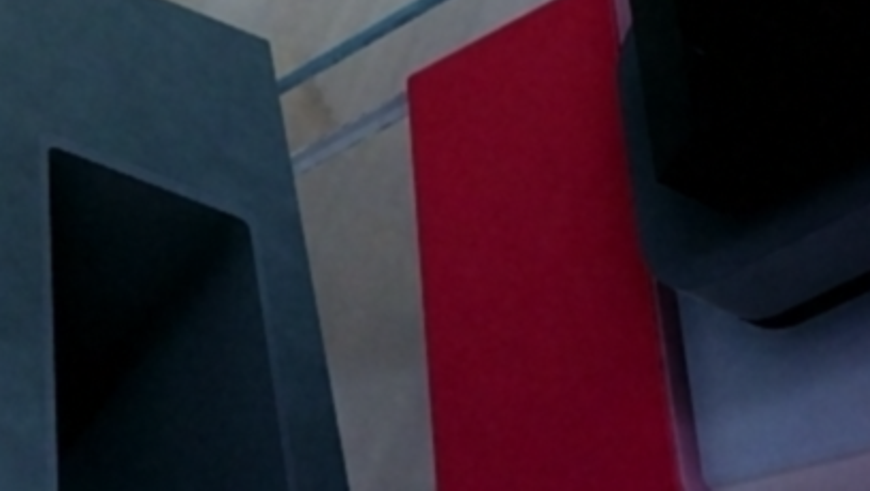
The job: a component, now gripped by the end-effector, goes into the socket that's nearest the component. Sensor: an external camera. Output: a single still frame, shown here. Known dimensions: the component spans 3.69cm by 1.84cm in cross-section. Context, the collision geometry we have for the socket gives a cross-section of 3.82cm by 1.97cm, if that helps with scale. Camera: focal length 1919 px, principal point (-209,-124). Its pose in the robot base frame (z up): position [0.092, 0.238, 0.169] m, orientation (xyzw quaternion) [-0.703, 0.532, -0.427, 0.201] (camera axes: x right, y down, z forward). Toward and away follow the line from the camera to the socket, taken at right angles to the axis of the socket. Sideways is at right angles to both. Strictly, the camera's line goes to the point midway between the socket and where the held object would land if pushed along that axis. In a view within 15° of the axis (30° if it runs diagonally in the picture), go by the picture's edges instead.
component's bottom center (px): (518,322)
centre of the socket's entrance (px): (164,352)
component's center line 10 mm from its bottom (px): (616,288)
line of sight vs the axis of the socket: 51°
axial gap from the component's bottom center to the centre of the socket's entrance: 15.8 mm
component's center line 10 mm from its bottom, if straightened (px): (600,239)
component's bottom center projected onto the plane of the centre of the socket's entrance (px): (401,442)
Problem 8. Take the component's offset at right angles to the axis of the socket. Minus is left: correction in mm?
-17.6 mm
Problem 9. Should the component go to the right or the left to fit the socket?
It should go to the left.
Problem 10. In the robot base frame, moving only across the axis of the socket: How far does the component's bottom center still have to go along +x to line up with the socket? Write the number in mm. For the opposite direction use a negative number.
0.7
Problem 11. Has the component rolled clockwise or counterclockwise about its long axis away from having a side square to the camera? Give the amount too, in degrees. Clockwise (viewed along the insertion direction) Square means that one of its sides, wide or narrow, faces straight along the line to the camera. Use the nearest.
26° clockwise
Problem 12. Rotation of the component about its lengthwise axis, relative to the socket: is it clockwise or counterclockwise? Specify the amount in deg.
9° counterclockwise
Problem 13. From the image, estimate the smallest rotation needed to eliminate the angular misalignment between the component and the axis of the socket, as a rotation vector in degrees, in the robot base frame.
[-4, 22, 0]
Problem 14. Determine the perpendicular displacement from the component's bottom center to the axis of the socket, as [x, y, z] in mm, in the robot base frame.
[0.7, 21.5, 0.0]
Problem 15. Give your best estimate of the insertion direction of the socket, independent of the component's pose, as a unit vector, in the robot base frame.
[0.00, 0.00, -1.00]
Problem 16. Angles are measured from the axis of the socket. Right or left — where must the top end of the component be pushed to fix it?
It must be pushed to the left.
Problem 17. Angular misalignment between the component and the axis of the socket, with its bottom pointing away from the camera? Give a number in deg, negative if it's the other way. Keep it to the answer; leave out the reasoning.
16
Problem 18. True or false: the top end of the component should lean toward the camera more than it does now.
False
